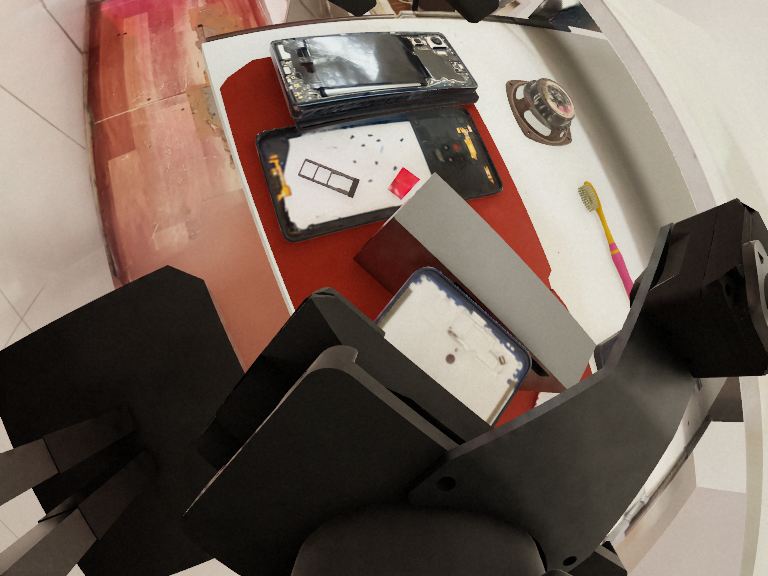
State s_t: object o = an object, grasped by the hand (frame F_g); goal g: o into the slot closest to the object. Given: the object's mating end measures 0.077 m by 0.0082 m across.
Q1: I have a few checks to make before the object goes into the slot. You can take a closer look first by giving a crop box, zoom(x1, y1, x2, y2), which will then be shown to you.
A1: zoom(240, 220, 560, 540)
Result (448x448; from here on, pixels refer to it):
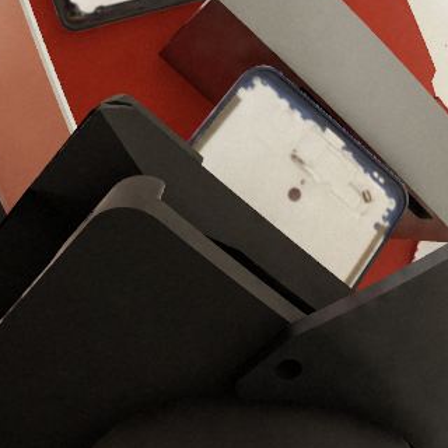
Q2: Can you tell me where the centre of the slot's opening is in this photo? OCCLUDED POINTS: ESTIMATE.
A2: x=366, y=158
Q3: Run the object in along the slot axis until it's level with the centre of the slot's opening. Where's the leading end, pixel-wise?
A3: x=345, y=119
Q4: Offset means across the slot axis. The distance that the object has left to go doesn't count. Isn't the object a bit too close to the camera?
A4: Yes
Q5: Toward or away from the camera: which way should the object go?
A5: Away from the camera
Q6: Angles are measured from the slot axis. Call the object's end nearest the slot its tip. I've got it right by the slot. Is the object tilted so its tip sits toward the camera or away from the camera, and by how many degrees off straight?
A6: Tip toward the camera, 4°
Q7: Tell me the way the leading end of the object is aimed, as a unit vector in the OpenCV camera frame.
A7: [0.61, -0.74, 0.27]
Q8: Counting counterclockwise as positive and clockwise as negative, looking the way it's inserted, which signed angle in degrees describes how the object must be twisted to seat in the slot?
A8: -4°
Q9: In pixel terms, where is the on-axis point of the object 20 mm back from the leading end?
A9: x=307, y=174
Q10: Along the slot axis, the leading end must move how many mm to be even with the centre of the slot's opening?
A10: 4.7 mm
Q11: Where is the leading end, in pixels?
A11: x=339, y=129
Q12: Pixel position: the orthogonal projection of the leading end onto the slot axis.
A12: x=360, y=168
